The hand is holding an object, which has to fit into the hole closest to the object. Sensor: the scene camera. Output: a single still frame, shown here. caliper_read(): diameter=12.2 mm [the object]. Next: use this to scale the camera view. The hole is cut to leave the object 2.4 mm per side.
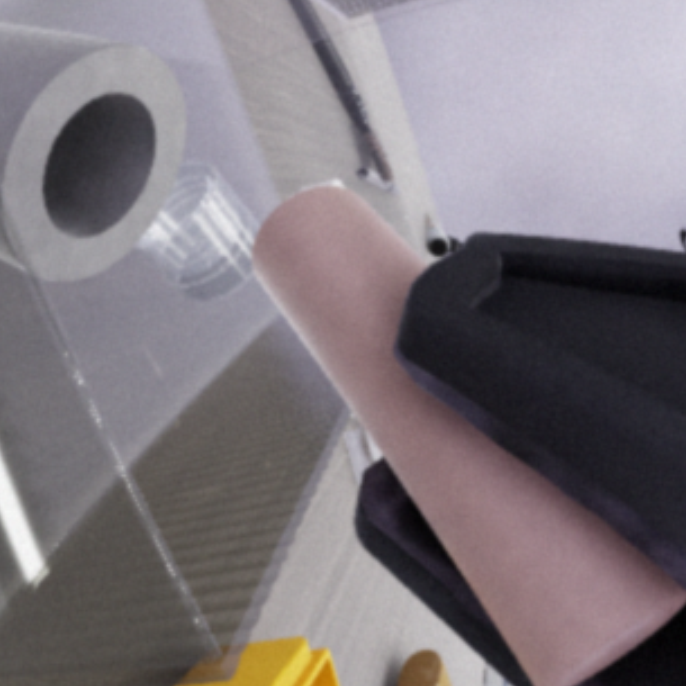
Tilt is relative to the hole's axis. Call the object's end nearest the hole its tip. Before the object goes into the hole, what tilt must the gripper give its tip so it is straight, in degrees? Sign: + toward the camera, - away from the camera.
+25°
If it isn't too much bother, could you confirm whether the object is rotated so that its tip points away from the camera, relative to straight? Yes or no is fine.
Yes
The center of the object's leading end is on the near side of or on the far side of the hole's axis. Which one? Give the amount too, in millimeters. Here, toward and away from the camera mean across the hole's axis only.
0.0 mm
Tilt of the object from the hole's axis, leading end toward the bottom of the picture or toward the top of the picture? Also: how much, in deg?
17° up
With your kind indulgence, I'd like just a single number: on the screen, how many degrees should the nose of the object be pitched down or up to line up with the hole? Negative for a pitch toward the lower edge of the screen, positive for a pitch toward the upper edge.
-17°
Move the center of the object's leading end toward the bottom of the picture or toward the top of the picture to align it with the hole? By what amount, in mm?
0.5 mm down
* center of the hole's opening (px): x=102, y=166
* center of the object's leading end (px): x=312, y=242
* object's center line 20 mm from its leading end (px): x=430, y=384
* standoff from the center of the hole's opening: 27.0 mm
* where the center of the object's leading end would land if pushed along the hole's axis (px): x=104, y=162
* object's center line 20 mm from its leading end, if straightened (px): x=509, y=338
